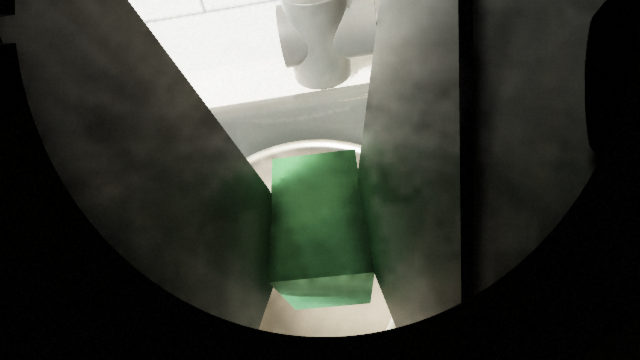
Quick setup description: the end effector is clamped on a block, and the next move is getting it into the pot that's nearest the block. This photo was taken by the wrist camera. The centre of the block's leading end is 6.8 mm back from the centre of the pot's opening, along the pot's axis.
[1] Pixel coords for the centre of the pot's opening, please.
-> [301, 242]
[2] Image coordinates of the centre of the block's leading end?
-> [328, 253]
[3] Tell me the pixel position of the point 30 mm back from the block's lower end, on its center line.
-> [319, 218]
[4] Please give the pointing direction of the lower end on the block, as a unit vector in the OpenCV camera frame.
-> [0.11, 0.54, 0.83]
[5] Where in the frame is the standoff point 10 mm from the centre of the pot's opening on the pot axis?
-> [297, 231]
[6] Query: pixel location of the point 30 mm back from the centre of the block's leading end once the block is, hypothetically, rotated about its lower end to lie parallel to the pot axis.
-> [317, 212]
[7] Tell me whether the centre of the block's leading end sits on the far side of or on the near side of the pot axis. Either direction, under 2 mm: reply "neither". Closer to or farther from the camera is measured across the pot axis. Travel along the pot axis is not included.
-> Near side
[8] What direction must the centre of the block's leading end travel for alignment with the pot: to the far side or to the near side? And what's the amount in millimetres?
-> Far side, 11 mm
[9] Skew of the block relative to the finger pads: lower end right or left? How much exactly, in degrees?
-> 0°
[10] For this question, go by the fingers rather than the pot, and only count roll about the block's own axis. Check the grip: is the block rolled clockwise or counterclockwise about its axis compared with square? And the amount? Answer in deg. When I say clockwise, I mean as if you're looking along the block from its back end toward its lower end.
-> Clockwise, 1°
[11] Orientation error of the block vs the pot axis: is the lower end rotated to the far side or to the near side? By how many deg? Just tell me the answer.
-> Far side, 4°
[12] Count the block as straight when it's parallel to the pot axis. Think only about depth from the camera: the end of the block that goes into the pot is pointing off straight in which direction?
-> Away from the camera
